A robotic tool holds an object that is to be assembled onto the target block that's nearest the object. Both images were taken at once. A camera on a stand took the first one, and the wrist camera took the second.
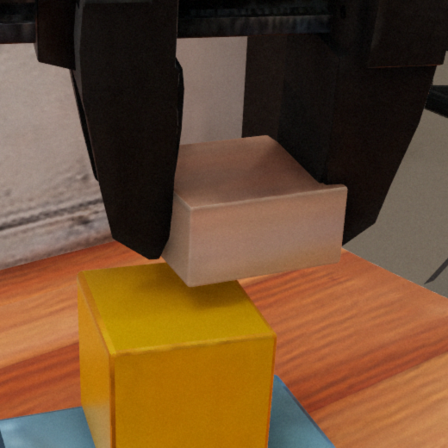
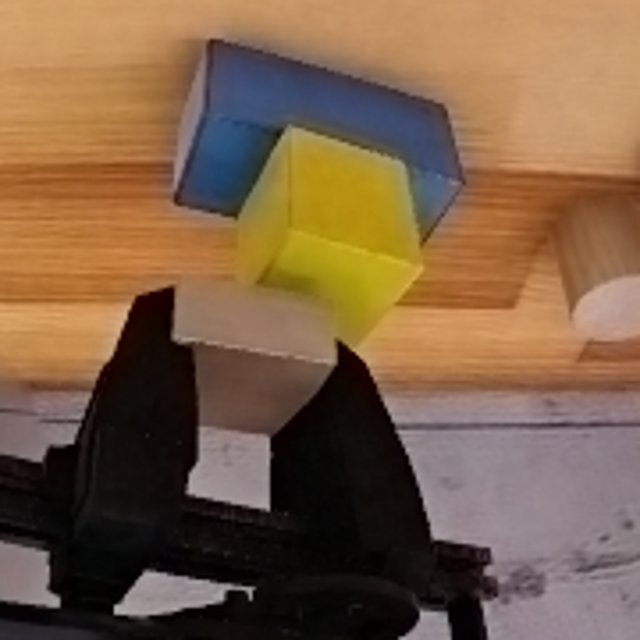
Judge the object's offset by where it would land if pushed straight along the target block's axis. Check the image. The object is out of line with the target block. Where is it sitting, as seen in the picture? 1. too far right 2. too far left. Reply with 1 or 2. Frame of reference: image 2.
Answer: 2
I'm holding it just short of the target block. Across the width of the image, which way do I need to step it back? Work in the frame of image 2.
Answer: To the right.
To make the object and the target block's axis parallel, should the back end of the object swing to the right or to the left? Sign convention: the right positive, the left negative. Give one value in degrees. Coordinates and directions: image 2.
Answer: 1
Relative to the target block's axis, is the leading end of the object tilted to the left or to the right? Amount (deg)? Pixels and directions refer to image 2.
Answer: Right, 1 deg
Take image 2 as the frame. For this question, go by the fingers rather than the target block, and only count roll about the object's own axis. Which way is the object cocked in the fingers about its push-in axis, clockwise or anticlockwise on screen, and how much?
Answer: anticlockwise, 9°
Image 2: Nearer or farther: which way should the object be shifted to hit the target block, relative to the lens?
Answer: Nearer
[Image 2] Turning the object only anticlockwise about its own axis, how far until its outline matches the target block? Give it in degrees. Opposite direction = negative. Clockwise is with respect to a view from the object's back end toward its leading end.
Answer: -7
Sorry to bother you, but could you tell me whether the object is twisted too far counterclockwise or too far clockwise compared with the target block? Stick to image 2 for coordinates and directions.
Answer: Counterclockwise
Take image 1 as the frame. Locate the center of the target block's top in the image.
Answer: x=171, y=299
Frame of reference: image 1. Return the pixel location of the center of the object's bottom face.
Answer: x=229, y=242
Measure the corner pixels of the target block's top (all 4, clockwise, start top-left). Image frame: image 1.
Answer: x=75, y=269, x=222, y=254, x=279, y=333, x=108, y=354
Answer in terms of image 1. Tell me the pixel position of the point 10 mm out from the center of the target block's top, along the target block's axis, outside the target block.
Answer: x=172, y=247
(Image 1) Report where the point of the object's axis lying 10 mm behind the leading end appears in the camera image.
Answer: x=232, y=191
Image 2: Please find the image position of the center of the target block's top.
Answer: x=326, y=295
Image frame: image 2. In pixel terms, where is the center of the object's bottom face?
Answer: x=239, y=329
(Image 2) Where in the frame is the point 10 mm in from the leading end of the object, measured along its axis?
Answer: x=237, y=372
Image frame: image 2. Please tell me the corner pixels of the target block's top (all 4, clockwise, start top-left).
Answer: x=289, y=229, x=427, y=268, x=357, y=351, x=232, y=321
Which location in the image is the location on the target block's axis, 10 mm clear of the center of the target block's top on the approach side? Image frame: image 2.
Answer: x=328, y=337
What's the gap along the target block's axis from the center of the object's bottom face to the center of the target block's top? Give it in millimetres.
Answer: 4.5 mm
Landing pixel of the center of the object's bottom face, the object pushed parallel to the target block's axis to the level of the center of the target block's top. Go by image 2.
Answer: x=239, y=311
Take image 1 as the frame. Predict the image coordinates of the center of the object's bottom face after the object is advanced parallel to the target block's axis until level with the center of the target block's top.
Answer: x=228, y=263
